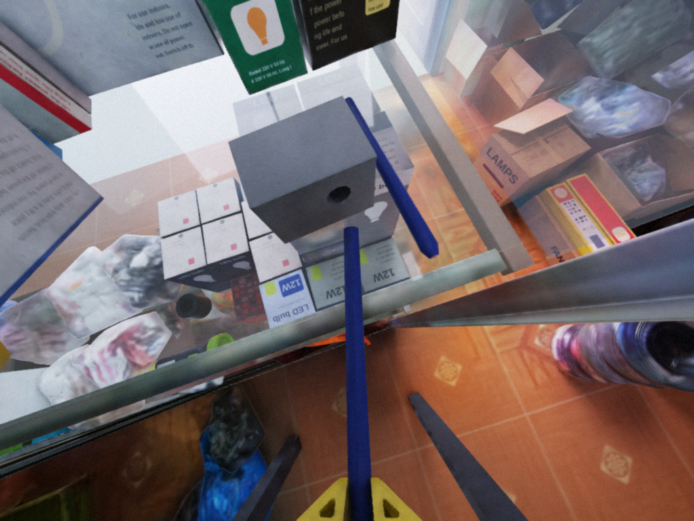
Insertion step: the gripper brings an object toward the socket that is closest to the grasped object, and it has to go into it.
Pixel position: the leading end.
(351,229)

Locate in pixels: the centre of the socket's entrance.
(339,195)

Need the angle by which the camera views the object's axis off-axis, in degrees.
69.8

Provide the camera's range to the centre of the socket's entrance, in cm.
12.6 cm

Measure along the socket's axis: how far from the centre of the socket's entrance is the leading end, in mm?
19.3 mm

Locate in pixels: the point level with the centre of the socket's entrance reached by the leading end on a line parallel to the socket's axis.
(337,199)

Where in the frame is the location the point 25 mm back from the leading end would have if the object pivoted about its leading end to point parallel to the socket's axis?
(371,271)

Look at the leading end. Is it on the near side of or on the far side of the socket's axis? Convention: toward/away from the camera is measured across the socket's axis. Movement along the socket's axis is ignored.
Far side

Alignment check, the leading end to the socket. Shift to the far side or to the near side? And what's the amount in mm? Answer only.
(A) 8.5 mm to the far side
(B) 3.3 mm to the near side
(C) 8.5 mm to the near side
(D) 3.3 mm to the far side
B

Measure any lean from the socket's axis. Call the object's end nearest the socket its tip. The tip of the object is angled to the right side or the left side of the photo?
It is angled to the right side.

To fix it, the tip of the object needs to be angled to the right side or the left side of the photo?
It needs to be angled to the left side.

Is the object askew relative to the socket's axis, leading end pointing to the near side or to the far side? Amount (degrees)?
1.8° to the near side

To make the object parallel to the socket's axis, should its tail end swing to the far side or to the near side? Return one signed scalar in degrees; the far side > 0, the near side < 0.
-1.8
